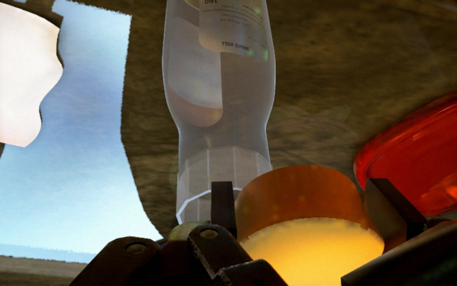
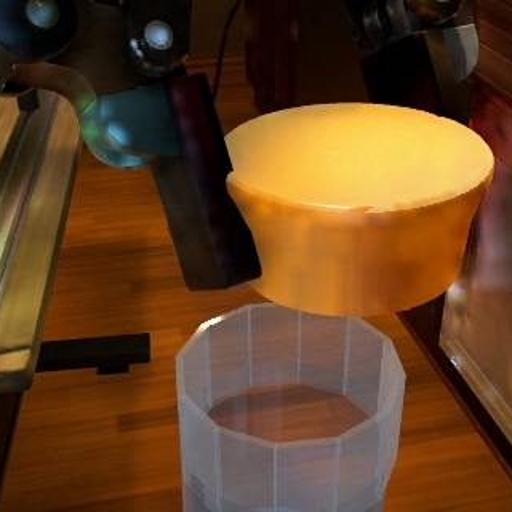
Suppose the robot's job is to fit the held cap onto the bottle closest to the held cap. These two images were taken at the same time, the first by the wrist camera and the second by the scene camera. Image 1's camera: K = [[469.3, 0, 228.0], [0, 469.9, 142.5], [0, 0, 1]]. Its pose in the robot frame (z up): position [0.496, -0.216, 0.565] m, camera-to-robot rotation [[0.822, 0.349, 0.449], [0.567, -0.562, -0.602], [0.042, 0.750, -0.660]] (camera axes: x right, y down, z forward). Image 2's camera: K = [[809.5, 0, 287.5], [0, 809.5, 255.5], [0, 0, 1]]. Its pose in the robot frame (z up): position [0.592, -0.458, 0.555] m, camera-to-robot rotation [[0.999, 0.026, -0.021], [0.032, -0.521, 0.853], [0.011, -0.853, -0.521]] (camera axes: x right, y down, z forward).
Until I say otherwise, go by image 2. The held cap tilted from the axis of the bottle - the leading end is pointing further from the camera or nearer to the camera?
nearer
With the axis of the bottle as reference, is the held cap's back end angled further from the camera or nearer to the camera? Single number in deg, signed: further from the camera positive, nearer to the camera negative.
2.0
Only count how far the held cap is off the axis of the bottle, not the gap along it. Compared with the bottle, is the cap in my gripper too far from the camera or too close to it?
It's too far from the camera.
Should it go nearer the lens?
Yes
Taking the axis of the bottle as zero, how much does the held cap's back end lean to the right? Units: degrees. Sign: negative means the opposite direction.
-2.1
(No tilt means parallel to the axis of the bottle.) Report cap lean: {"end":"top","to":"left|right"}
{"end":"top","to":"left"}
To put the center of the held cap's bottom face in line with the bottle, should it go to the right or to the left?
left
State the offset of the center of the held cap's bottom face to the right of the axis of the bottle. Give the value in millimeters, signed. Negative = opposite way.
10.4
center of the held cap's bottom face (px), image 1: (296, 205)
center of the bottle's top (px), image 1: (228, 217)
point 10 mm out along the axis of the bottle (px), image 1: (229, 239)
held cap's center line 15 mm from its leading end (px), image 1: (302, 240)
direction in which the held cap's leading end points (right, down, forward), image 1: [-0.03, -0.72, 0.70]
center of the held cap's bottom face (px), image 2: (347, 256)
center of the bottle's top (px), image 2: (288, 364)
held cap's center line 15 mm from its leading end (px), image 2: (348, 188)
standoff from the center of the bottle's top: 6.3 mm
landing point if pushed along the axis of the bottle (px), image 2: (346, 282)
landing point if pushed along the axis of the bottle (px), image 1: (293, 191)
